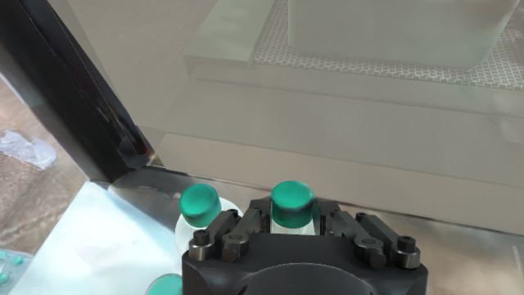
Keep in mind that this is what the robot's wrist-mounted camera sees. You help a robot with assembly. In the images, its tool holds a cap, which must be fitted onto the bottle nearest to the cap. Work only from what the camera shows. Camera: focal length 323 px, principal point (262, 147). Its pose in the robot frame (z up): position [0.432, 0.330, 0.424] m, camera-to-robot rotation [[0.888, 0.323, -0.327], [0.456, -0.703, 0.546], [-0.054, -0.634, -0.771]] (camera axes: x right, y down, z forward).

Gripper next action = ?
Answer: Swing the cap's tail end 15° nearer to the camera, pivoting on its bottom. Shift the cap 3.7 mm to the left and 2.4 mm further from the camera. Then guide it straight on.
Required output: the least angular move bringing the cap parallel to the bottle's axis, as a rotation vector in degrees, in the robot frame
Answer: [15, 5, 0]
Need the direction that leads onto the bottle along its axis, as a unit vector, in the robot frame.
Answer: [0.00, 0.00, -1.00]
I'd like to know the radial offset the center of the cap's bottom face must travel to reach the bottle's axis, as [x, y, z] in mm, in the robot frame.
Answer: [-4.4, 0.8, 0.0]
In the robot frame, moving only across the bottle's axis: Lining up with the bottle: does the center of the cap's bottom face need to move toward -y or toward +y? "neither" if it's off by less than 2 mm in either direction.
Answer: neither
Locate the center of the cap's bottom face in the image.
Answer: (291, 212)
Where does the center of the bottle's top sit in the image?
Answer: (286, 212)
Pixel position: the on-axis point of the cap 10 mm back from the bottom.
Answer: (292, 202)
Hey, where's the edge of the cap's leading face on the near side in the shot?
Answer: (291, 229)
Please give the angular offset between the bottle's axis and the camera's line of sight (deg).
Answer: 28
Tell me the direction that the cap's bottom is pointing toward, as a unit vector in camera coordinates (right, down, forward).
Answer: [0.01, 0.81, 0.58]
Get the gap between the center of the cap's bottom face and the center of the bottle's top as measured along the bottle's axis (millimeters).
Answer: 6.1
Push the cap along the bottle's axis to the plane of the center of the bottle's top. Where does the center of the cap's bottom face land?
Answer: (291, 216)
